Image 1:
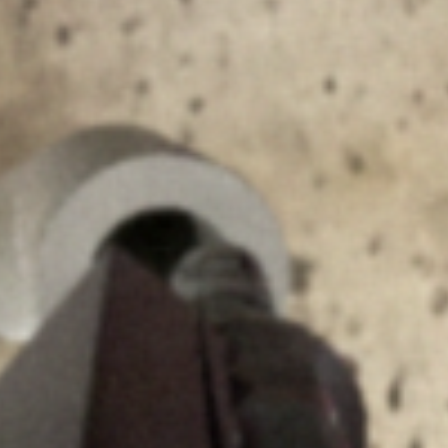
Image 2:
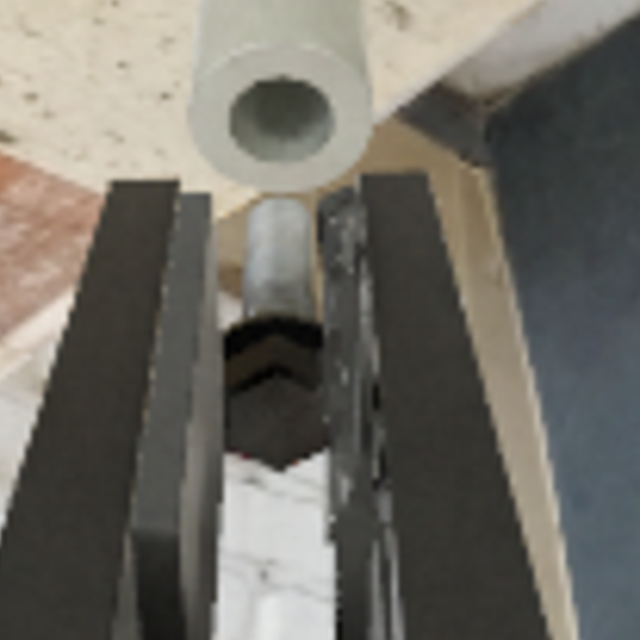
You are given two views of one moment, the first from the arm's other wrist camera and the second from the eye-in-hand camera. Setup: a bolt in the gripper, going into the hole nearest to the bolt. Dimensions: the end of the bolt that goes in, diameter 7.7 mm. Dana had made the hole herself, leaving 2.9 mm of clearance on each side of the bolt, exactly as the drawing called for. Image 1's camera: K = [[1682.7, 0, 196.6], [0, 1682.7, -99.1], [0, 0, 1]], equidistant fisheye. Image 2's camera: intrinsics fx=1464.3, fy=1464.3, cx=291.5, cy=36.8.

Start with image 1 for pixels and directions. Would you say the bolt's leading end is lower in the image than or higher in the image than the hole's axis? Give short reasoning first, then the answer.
Leading end at (218, 288), hole at (163, 281)
Gap along the axis ≈ 17.1 mm
Pushed straight in, it lands at (187, 258)
Its miss has a component of 22.0 px toward the top of the picture
Scale that way ≈ 10.88 px/mm
Offset = 22.0 / 10.88 = 2.0 mm
Answer: Higher
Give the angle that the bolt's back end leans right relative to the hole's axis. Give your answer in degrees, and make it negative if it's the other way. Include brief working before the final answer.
Leading end at (218, 288)
20 mm back along its center line: (234, 373)
If it were straight, that would be at (267, 332)
The difference has a component of 31.6 px left
At about 14.3 px/mm, that's 31.6 / 14.3 = 2.2 mm
Its back end leans asin(2.2 / 20) = 6° that way, so its leading end points right
Answer: -6
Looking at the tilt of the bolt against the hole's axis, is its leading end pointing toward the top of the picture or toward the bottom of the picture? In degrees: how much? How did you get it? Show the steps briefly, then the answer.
Leading end at (218, 288)
20 mm back along its center line: (234, 373)
If it were straight, that would be at (267, 332)
The difference has a component of 40.4 px toward the bottom of the picture
At about 14.09 px/mm, that's 40.4 / 14.09 = 2.9 mm
Its back end leans asin(2.9 / 20) = 8° that way, so its leading end points toward the top of the picture
Answer: Up, 8°
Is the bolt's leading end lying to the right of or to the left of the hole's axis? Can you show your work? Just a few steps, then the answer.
Leading end at (218, 288), hole at (163, 281)
Gap along the axis ≈ 17.1 mm
Pushed straight in, it lands at (187, 258)
Its miss has a component of 23.5 px right
Scale that way ≈ 10.98 px/mm
Offset = 23.5 / 10.98 = 2.1 mm
Answer: Right
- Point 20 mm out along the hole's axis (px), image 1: (198, 319)
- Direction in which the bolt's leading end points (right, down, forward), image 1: [-0.04, -0.07, 1.00]
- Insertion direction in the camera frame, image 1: [-0.15, 0.07, 0.99]
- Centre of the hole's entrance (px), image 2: (281, 121)
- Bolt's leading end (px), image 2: (279, 226)
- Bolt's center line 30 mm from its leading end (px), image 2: (278, 378)
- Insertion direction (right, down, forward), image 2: [-0.01, -0.54, 0.84]
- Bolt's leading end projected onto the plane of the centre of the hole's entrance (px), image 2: (279, 140)
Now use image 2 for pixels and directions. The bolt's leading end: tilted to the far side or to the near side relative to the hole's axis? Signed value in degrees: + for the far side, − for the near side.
10
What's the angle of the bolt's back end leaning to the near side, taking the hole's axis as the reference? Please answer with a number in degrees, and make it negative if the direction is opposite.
10
